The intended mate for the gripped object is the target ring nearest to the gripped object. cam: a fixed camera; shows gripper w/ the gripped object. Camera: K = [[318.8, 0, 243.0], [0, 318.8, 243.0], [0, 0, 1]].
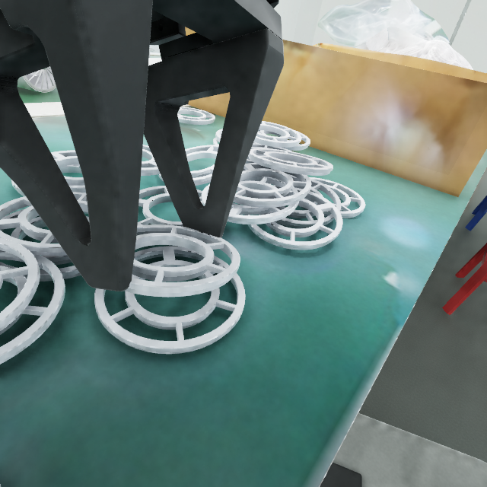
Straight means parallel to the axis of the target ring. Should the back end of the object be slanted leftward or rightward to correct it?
It should be slanted leftward.

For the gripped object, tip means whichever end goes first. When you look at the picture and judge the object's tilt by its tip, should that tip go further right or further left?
The tip should go further right.

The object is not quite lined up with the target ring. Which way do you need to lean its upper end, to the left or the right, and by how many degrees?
To the left, 1.5°

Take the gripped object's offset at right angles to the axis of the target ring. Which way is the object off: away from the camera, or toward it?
away

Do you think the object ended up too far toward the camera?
No

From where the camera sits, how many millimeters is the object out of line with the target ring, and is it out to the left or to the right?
2.8 mm, to the left

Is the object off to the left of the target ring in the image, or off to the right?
It's off to the left.

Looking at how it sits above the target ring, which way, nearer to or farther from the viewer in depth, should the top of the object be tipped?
Toward the viewer

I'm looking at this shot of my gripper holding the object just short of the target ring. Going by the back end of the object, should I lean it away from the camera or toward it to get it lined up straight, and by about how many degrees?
Toward the camera, 12.2°

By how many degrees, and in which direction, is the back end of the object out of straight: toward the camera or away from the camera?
12.2°, away from the camera
